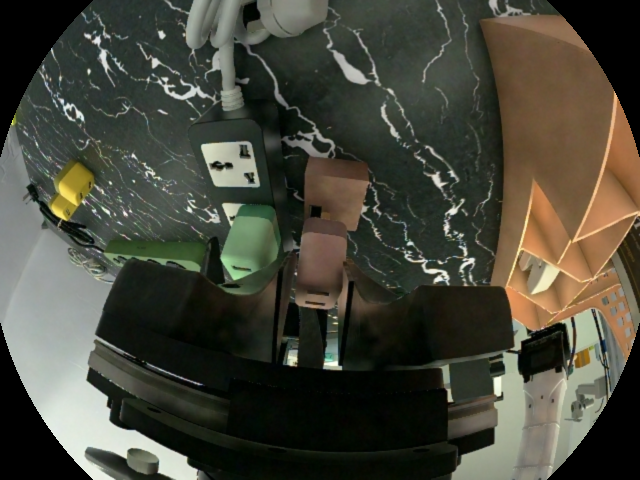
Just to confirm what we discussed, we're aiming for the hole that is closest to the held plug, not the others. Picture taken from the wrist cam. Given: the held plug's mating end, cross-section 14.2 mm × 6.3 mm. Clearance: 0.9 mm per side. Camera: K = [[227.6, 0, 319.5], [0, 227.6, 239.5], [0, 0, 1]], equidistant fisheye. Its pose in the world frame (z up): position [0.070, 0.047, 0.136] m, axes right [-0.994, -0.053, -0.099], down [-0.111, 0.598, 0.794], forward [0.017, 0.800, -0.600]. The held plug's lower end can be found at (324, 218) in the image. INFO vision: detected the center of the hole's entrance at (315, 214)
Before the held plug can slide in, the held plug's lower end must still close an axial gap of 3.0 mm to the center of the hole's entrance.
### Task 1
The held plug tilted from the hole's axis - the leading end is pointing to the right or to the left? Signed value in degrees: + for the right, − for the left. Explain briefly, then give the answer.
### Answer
Leading end at (324, 218)
50 mm back along its center line: (318, 281)
If it were straight, that would be at (317, 280)
The difference has a component of 1.3 px to the right
At about 1.67 px/mm, that's 1.3 / 1.67 = 0.8 mm
Its rear end leans asin(0.8 / 50) = 1° that way, so its leading end points to the left
Answer: -1
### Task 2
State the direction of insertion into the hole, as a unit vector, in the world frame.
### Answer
[0.00, 0.00, -1.00]
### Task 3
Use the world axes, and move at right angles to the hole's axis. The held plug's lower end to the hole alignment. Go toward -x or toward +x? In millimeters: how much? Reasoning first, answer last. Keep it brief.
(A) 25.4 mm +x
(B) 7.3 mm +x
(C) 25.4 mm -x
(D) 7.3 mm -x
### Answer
Move to the right ≈ -7.3 mm, along [-1.00, 0.04, 0.00]
Move further from the camera ≈ 0.1 mm, along [0.04, 1.00, 0.00]
x: -7.3 × -1.0 + 0.1 × 0.04 = 7.3 mm
Answer: B
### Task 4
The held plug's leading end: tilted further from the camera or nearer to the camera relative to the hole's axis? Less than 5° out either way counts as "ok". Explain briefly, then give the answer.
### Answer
If it were straight, the held plug would be seen about 48° from end-on
It's seen about 49° from end-on
Its rear end leans 49 - 48 = 1° further from the camera, so its leading end points nearer to the camera
Answer: ok
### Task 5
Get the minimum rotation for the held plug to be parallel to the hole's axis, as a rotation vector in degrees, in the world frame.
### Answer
[2, 1, 0]
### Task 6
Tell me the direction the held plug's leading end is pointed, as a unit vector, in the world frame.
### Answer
[0.01, -0.03, -1.00]
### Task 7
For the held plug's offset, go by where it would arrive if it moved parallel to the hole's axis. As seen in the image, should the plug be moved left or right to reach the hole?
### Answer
Left
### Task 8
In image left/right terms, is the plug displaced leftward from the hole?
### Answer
No
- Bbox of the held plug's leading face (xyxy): [319, 211, 330, 225]
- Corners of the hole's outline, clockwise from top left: (309, 206), (321, 207), (319, 222), (309, 221)
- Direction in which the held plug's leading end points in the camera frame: [0.09, -0.81, 0.58]
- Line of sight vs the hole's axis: 47°
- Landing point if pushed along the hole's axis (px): (324, 215)
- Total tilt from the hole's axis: 2°
